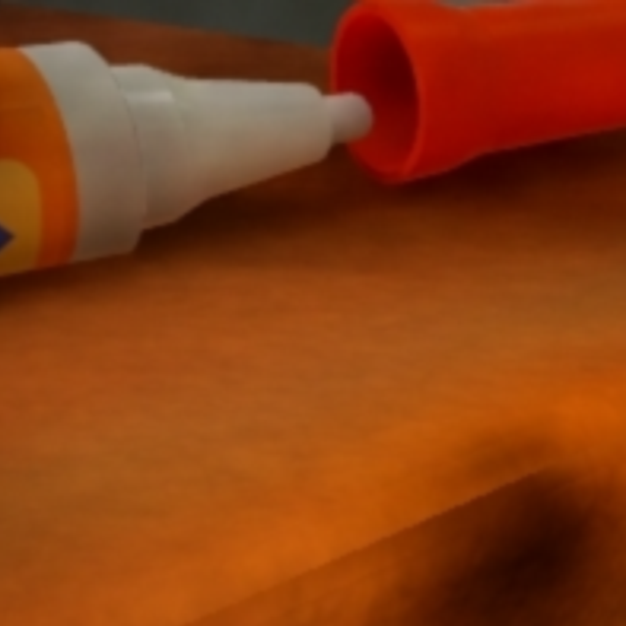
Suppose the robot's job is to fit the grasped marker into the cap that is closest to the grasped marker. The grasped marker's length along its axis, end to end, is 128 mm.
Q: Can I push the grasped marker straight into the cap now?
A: Yes. It's lined up and straight, so slide it straight in.
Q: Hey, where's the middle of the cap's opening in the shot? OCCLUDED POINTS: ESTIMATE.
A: [376, 94]
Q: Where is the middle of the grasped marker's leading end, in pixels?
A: [366, 115]
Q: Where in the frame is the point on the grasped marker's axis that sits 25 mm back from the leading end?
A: [82, 154]
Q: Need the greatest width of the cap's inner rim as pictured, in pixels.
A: 160 px
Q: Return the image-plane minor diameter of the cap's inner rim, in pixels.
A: 80 px
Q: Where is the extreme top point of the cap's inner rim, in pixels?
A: [363, 14]
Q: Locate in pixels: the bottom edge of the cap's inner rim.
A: [388, 172]
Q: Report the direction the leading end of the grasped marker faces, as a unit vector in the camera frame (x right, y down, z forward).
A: [0.78, -0.27, 0.56]
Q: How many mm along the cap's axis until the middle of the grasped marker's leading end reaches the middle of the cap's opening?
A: 1.1 mm
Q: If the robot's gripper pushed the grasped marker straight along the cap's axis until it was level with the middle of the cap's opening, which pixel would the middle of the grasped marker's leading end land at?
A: [376, 113]
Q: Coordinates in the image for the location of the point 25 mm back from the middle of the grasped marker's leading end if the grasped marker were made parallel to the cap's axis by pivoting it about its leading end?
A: [81, 156]
